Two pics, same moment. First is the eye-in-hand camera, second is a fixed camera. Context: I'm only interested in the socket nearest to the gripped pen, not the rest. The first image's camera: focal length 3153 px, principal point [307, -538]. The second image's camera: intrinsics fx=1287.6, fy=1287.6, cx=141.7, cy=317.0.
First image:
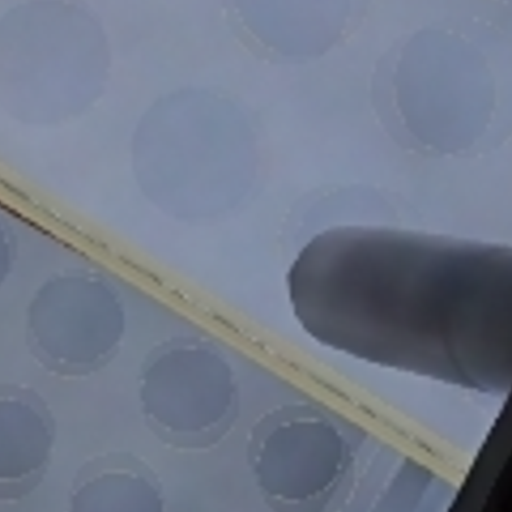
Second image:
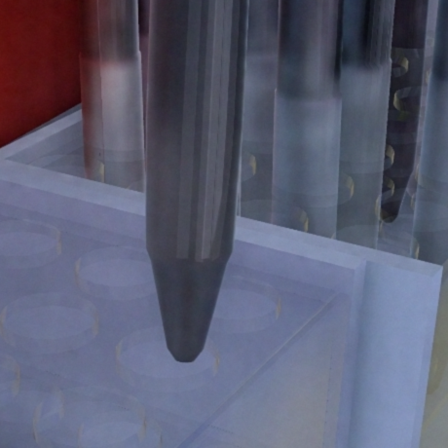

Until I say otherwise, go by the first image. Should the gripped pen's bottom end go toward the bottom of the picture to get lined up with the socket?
no
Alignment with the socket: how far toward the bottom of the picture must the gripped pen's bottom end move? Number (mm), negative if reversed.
-1.9
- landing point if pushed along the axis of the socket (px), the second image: [184, 375]
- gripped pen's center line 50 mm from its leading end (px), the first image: [479, 315]
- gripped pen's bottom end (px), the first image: [306, 278]
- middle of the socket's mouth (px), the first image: [364, 255]
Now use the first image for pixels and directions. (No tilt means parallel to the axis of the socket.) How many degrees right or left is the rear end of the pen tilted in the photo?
12° right.
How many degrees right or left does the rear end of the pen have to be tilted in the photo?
12° left.
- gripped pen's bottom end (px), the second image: [184, 359]
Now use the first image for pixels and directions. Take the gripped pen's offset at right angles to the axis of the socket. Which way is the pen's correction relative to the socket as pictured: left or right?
Right
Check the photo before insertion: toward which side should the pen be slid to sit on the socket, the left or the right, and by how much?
The right, 5.4 mm
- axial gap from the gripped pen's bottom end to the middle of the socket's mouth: 2.2 mm
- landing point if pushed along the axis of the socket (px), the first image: [305, 277]
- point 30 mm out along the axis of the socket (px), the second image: [177, 118]
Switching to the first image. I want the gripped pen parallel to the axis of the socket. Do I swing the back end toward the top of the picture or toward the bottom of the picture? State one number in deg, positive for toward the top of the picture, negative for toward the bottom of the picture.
0
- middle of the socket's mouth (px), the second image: [167, 352]
